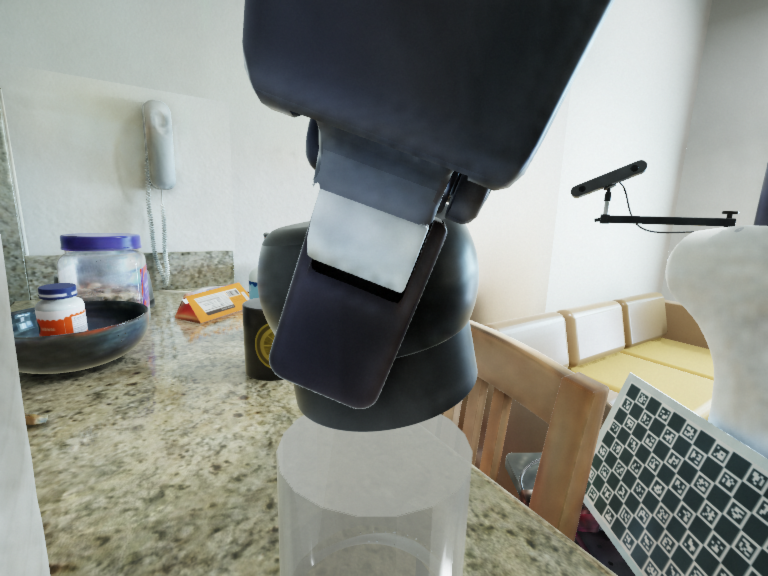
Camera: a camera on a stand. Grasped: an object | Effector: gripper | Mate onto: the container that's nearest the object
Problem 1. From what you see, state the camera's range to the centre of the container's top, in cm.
8.9 cm

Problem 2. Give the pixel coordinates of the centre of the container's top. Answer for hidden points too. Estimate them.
(375, 441)

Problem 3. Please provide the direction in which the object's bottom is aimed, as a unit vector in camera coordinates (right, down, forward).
[0.15, 0.96, 0.24]

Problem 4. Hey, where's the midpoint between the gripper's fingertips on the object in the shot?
(351, 342)

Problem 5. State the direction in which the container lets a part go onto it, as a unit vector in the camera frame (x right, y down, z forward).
[-0.03, 0.98, 0.19]

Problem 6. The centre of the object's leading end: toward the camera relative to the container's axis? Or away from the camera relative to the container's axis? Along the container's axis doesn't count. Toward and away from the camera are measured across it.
Away

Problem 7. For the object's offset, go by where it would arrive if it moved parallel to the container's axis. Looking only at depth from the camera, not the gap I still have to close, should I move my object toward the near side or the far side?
Toward the near side.

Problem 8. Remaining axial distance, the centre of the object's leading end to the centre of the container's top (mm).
7 mm

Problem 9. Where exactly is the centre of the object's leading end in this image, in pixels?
(386, 377)

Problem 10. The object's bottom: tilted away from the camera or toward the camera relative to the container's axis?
Away

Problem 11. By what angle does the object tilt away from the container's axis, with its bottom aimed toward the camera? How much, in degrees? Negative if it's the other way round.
-2.9

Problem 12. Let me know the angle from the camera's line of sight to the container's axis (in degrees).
56.6 degrees

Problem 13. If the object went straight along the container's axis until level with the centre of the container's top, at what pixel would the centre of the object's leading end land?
(385, 399)

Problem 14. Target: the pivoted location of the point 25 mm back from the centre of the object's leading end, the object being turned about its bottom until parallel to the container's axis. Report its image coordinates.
(389, 285)
